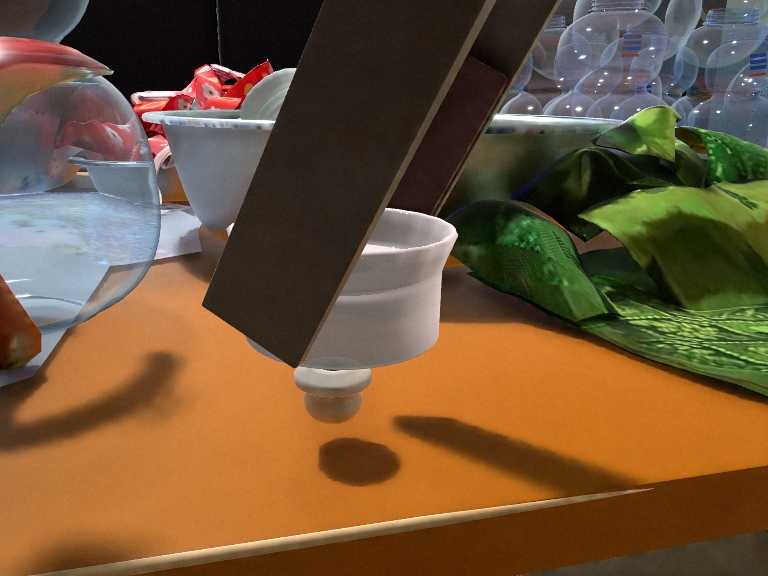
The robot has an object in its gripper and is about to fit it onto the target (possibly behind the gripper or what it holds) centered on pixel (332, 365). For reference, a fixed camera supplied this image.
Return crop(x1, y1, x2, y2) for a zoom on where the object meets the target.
crop(160, 160, 490, 490)
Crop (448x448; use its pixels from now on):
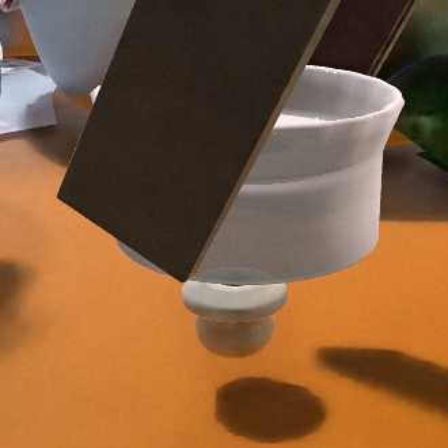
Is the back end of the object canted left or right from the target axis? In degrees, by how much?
0°
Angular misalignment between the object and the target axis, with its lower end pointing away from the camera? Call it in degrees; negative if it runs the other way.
1
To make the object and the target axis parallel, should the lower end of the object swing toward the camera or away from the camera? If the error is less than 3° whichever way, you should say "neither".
neither
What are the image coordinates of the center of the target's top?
(233, 278)
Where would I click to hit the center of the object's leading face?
(248, 231)
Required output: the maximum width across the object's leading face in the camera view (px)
261 px
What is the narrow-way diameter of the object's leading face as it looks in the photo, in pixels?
95 px
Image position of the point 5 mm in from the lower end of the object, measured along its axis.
(248, 202)
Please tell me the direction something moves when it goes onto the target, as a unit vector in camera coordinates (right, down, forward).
[-0.02, 0.96, 0.28]
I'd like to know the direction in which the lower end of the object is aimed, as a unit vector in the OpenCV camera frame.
[-0.02, 0.95, 0.30]
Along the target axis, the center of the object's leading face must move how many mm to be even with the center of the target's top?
7.8 mm
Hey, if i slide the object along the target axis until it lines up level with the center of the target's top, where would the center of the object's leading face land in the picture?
(248, 276)
